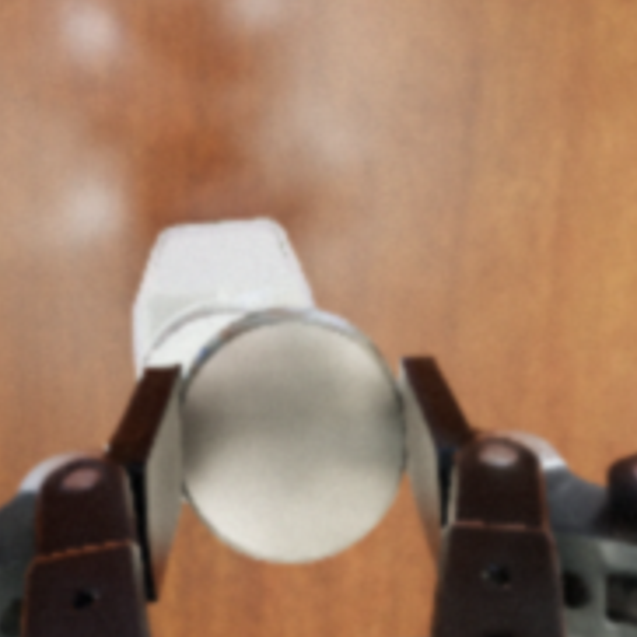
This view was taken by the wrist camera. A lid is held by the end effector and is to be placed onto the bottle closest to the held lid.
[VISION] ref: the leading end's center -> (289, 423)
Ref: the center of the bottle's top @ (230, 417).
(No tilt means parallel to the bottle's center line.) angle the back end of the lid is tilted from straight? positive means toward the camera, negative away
+13°
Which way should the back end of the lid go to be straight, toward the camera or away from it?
Away from the camera, by 13°.
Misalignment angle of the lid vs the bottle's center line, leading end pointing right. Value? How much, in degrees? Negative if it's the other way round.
4
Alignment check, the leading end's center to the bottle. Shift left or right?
Left
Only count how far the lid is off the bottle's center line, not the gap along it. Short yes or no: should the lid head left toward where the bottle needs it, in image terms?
Yes
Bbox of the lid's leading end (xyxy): [175, 306, 405, 544]
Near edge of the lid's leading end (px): (275, 306)
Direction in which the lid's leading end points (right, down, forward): [0.00, 0.13, 0.99]
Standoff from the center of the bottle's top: 6.8 mm
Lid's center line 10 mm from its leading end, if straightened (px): (295, 447)
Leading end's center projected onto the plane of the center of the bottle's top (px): (286, 408)
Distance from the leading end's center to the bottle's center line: 11.4 mm
